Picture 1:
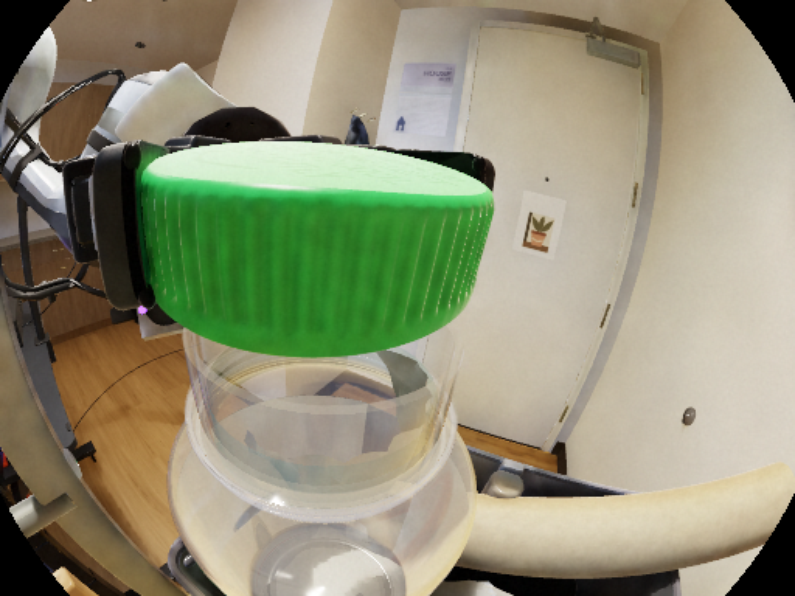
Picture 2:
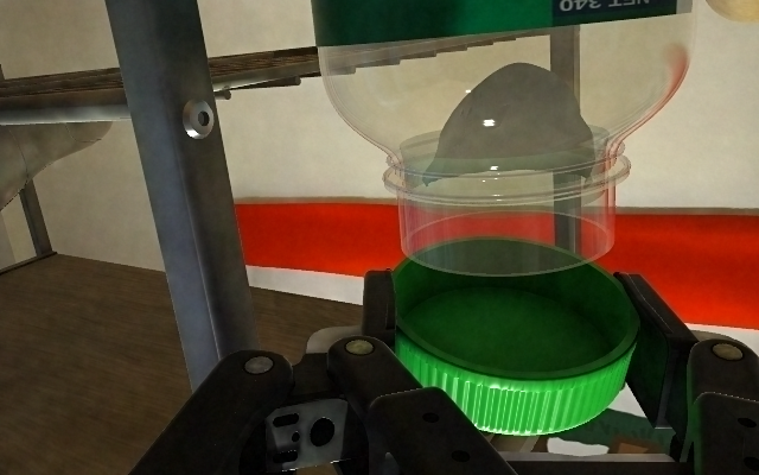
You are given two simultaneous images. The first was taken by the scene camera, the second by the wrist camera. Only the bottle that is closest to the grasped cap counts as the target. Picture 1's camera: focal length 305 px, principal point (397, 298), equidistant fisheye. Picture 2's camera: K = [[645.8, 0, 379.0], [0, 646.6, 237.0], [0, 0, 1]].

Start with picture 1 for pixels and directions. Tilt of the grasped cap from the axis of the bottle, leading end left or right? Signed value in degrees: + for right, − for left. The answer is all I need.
1
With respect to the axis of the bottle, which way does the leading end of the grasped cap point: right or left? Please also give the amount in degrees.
Right, 1 degree
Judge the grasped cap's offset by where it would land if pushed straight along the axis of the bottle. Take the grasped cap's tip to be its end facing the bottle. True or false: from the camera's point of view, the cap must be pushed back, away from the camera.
False
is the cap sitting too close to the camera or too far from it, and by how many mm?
too far from the camera, 5.9 mm
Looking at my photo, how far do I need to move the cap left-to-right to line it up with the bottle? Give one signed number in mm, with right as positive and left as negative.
+3.3 mm
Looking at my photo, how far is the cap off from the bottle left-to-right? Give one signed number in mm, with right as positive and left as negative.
-3.3 mm
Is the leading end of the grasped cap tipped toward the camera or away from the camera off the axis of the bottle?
Away
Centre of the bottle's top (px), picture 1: (324, 319)
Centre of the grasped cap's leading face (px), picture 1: (312, 245)
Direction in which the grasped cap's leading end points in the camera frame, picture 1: [-0.18, 0.84, 0.51]
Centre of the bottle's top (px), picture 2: (504, 239)
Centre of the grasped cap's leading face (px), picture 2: (508, 295)
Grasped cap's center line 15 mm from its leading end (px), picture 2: (502, 345)
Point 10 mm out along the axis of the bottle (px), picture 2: (505, 277)
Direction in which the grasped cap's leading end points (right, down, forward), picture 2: [0.01, -0.88, -0.48]
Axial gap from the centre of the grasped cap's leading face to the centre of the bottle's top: 11.9 mm
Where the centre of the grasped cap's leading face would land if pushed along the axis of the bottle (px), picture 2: (506, 248)
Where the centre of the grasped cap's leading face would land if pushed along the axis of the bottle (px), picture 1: (307, 305)
